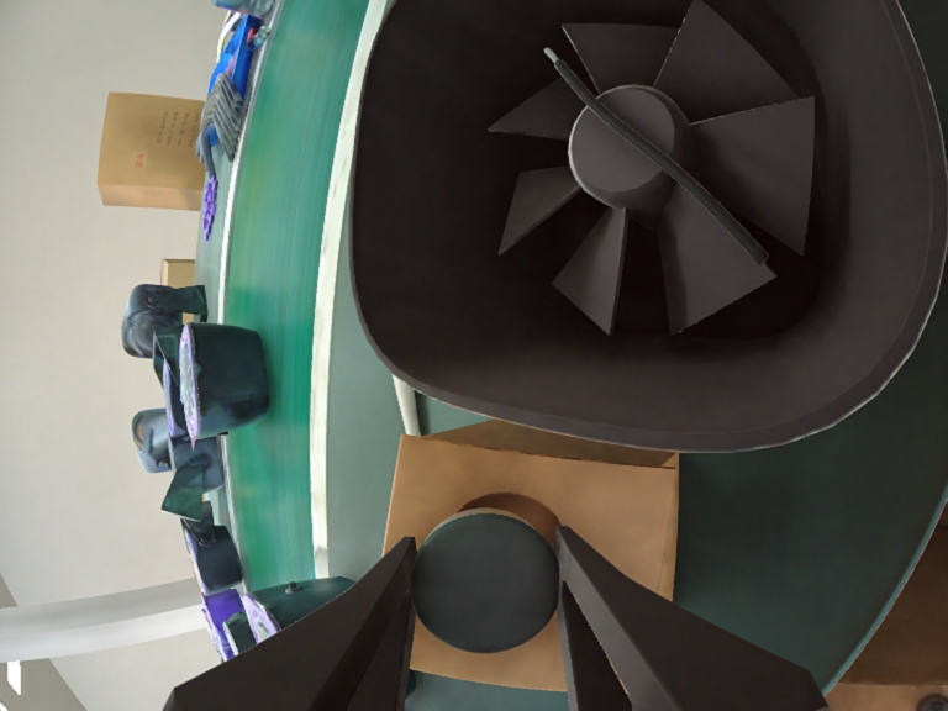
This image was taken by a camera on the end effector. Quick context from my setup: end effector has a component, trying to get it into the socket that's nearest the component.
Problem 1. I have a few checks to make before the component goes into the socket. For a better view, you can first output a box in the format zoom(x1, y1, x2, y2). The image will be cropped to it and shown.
zoom(380, 400, 680, 700)
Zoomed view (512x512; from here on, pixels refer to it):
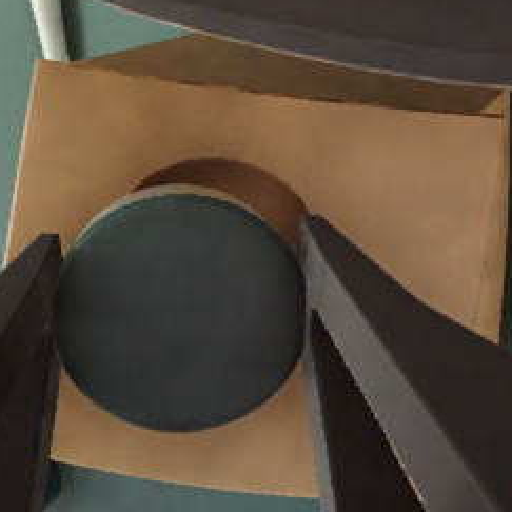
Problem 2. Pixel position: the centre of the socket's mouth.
x=211, y=269
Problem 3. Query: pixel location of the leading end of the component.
x=178, y=295
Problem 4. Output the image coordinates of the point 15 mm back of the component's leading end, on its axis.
x=180, y=320
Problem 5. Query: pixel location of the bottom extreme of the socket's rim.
x=210, y=374
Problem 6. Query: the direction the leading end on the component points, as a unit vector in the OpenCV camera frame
[0.01, 0.25, 0.97]
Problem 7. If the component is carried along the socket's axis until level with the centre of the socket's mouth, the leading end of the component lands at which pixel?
x=181, y=285
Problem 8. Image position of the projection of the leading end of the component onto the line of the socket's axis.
x=209, y=278
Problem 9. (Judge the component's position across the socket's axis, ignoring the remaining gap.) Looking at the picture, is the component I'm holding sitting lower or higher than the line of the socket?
lower
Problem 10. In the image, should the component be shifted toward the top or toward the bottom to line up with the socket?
Toward the top
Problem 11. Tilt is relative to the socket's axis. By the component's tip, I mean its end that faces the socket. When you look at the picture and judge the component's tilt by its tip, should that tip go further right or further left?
The tip should go further right.
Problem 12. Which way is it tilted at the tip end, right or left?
left
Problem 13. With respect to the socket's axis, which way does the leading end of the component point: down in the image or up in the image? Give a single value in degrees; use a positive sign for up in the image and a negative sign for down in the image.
+1
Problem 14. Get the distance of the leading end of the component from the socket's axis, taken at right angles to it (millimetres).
5.9 mm
